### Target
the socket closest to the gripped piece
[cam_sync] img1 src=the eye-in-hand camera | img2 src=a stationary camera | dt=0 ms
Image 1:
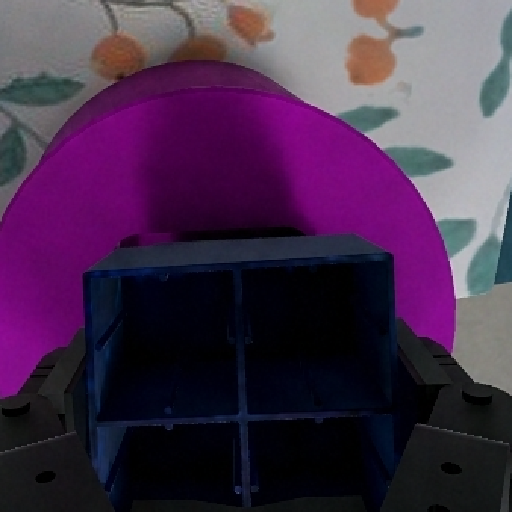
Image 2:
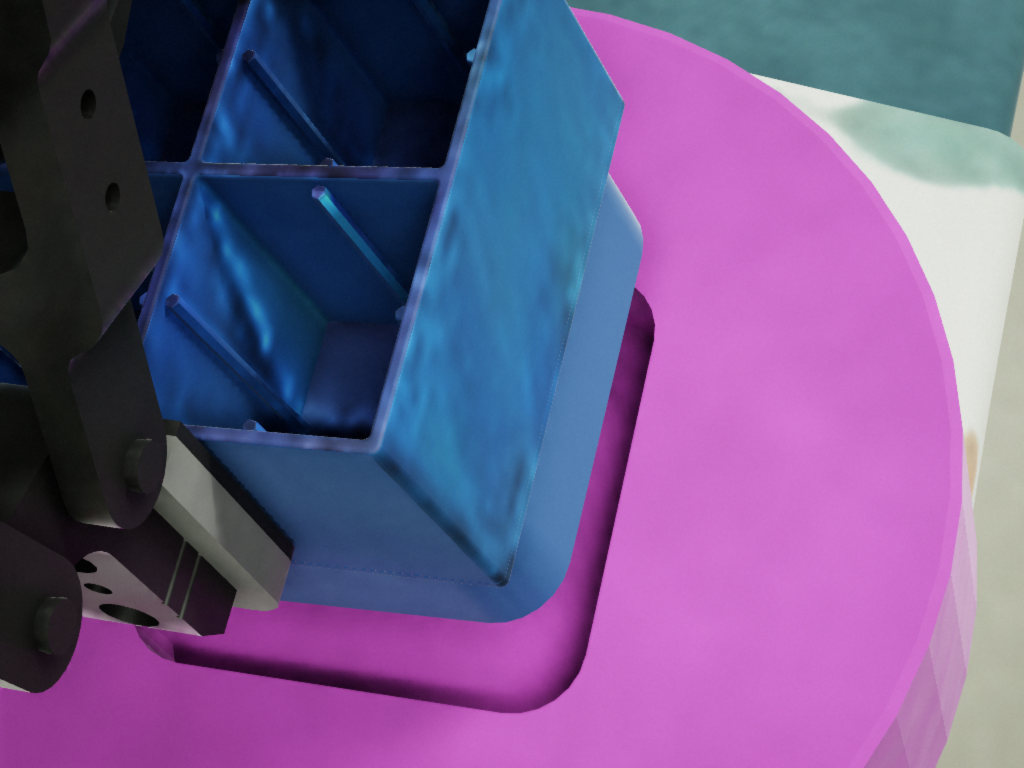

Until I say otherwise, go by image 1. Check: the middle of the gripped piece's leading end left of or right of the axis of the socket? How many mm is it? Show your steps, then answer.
Leading end at [238, 339], socket at [216, 327]
Gap along the axis ≈ 8.2 mm
Pushed straight in, it lands at [238, 328]
Its miss has a component of 21.8 px right
Scale that way ≈ 3.34 px/mm
Offset = 21.8 / 3.34 = 6.5 mm
=> right, 6.5 mm
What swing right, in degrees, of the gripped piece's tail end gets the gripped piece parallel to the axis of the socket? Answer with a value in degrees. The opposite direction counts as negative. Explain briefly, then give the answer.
Leading end at [238, 339]
50 mm back along its center line: [242, 408]
If it were straight, that would be at [244, 440]
The difference has a component of 1.3 px left
At about 4.86 px/mm, that's 1.3 / 4.86 = 0.3 mm
Its tail end leans asin(0.3 / 50) = 0° that way
=> 0
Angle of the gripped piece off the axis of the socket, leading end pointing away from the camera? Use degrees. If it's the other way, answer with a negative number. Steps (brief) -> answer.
If it were straight, the gripped piece would be seen about 24° from end-on
It's seen about 16° from end-on
Its tail end leans 24 - 16 = 8° toward the camera, so its leading end points away from the camera
=> 8
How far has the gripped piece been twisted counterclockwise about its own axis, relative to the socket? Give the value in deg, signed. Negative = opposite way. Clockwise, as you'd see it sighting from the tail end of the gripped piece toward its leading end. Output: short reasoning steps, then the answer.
Across its leading end, its midline runs from [138, 343] to [339, 335]
Matched to the socket, that would run from [138, 344] to [339, 334]
So it's rolled about 1° clockwise
=> -1
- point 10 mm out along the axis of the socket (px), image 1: [215, 340]
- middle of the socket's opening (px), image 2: [393, 465]
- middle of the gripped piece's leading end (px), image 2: [394, 392]
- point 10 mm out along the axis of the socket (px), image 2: [372, 433]
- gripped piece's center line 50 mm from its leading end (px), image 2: [210, 190]
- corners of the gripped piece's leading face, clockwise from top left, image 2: [256, 189], [656, 198], [555, 631], [133, 585]
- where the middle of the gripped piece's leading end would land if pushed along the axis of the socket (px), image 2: [410, 419]
